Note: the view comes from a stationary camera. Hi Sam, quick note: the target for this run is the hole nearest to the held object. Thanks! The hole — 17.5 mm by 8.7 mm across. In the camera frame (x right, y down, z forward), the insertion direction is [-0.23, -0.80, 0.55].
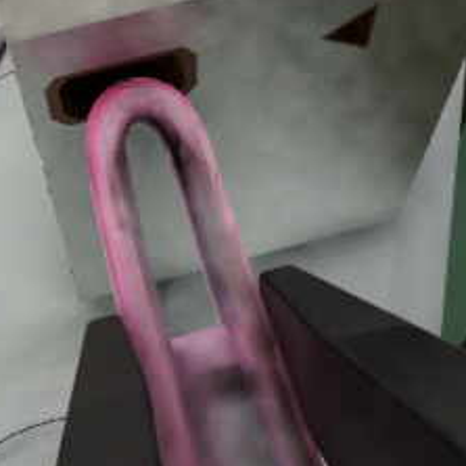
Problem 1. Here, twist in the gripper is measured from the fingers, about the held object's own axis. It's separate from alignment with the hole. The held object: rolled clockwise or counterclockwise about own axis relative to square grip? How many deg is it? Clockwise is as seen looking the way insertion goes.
Counterclockwise, 1 degree
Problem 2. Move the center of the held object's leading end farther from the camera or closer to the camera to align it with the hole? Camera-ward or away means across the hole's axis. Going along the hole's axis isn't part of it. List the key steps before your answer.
Leading end at (127, 85), hole at (123, 88)
Gap along the axis ≈ 1.3 mm
Pushed straight in, it lands at (124, 78)
Its miss has a component of 8.2 px closer to the camera
Scale that way ≈ 4.8 px/mm
Offset = 8.2 / 4.8 = 1.7 mm
Answer: Farther
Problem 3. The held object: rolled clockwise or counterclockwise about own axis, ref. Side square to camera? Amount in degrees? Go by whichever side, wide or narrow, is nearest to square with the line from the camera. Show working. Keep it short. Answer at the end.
Across its leading end, its midline runs from (96, 92) to (157, 78)
Square to the camera, that would run from (96, 94) to (157, 76)
So it's rolled about 8° clockwise
Answer: Clockwise, 8 degrees
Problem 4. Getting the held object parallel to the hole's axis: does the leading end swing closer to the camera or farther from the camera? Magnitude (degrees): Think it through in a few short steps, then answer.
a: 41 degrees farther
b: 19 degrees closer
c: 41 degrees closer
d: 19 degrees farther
If it were straight, the held object would be seen about 50° from end-on
It's seen about 69° from end-on
Its tail end leans 69 - 50 = 19° farther from the camera, so its leading end points closer to the camera
Answer: d
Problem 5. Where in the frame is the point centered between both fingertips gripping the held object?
(182, 328)
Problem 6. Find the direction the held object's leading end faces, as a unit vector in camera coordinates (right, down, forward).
[-0.25, -0.94, 0.25]
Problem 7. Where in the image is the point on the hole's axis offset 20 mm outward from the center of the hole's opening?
(163, 206)
